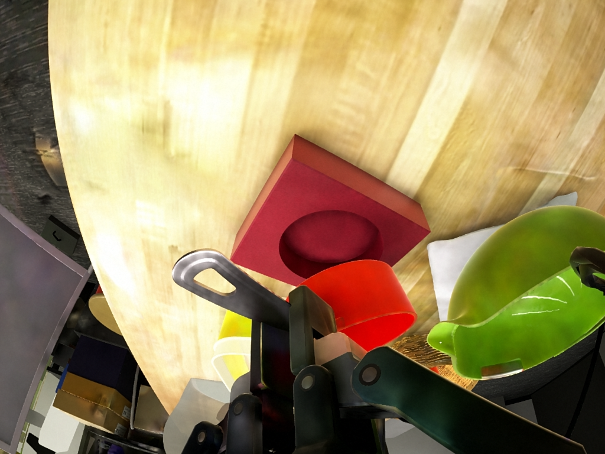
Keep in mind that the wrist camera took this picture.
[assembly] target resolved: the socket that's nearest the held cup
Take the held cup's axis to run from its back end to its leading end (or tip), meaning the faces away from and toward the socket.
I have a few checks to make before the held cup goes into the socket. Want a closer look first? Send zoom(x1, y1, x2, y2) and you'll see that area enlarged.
zoom(210, 140, 470, 400)
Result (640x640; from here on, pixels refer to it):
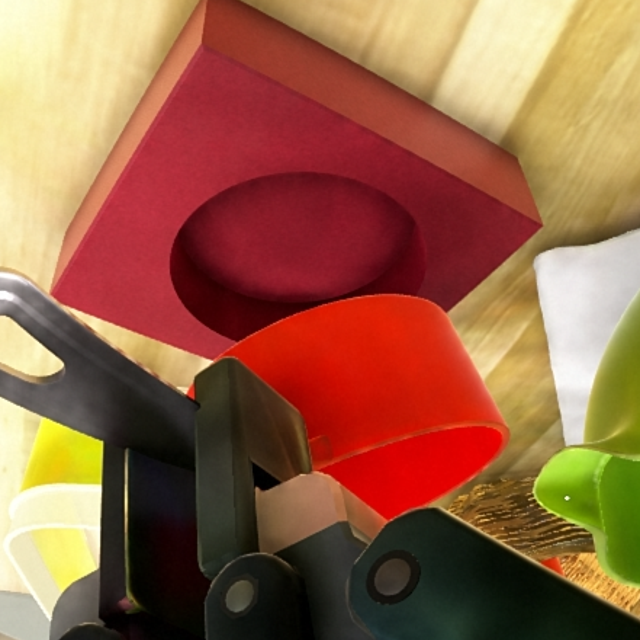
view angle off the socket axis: 47°
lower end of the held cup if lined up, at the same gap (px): [302, 377]
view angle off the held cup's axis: 66°
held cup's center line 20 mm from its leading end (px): [344, 445]
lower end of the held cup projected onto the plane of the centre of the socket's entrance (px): [312, 269]
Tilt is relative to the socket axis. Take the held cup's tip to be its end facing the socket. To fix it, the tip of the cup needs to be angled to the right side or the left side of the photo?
It needs to be angled to the right side.
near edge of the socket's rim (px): [292, 172]
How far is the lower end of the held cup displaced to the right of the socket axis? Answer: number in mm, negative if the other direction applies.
3.9
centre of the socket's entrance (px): [298, 272]
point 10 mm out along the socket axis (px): [299, 299]
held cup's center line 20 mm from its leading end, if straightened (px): [320, 443]
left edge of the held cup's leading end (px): [182, 414]
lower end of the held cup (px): [317, 374]
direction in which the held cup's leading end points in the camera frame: [-0.26, -0.75, 0.61]
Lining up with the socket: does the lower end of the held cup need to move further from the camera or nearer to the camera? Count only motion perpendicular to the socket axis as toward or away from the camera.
further
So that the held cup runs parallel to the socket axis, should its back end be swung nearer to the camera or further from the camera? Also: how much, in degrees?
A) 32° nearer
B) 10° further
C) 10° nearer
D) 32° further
C
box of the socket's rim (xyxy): [169, 171, 426, 351]
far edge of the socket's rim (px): [303, 351]
